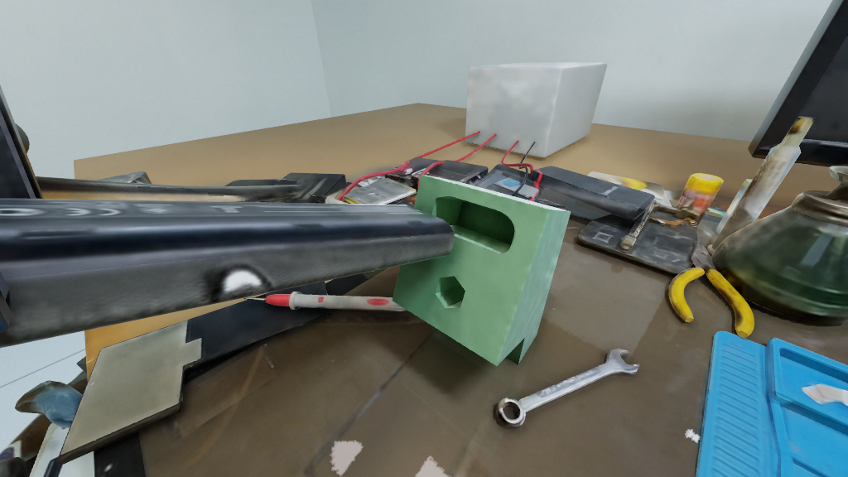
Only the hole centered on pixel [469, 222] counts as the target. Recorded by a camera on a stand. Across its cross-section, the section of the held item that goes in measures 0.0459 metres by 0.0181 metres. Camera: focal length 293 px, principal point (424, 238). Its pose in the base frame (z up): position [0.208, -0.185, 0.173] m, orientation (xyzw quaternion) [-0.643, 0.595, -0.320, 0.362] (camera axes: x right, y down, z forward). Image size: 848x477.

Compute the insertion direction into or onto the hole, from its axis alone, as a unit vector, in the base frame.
[0.76, -0.52, -0.39]

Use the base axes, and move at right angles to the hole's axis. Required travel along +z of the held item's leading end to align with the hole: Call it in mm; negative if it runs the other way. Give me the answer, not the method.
10.2

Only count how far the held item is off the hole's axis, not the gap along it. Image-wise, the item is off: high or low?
Low

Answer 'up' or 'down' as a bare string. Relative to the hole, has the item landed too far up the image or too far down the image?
down

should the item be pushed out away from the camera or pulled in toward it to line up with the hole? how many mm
pulled in toward the camera, 27.7 mm

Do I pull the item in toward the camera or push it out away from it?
Pull it in toward the camera, 27.7 mm.

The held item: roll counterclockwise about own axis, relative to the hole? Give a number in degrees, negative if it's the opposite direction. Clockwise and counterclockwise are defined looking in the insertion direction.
0

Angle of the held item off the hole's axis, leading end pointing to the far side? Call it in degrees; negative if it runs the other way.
-4

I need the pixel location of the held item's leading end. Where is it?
(421, 227)

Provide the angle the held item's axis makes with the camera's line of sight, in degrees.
41

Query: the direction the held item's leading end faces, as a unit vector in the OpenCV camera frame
[0.64, -0.08, 0.76]

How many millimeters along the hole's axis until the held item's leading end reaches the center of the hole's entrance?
3.6 mm

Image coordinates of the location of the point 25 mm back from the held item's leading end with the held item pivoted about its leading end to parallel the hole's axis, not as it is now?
(389, 229)

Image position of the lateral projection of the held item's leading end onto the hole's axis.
(466, 222)

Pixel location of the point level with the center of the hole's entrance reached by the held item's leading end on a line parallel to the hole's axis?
(425, 227)

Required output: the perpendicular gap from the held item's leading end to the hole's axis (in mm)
27.8
